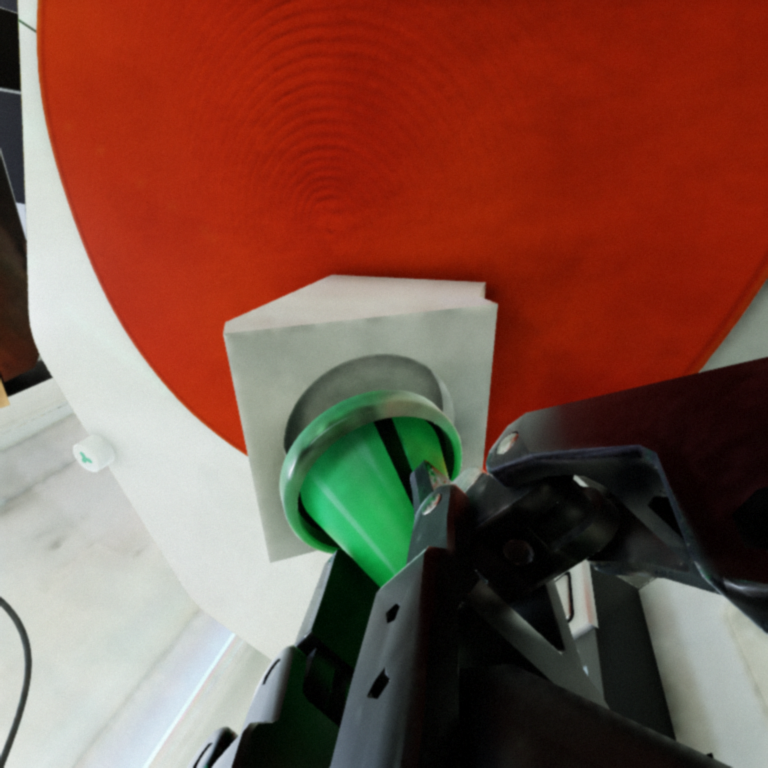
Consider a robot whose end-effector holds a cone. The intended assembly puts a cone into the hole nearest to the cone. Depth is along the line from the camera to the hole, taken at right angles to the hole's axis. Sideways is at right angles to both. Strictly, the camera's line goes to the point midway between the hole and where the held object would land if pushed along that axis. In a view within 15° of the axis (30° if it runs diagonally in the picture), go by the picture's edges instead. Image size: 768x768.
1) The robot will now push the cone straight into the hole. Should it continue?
No. Tilt the cone's back end 2° left and 6° to the near side, pivoting on its leading end. Move the cone 0.67 cm right and 0.55 cm to the near side. Then slide it straight in.
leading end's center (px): [371, 468]
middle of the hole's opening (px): [374, 437]
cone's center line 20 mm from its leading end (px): [391, 505]
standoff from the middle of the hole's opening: 0.96 cm
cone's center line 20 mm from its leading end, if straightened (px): [387, 502]
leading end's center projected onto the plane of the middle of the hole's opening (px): [365, 455]
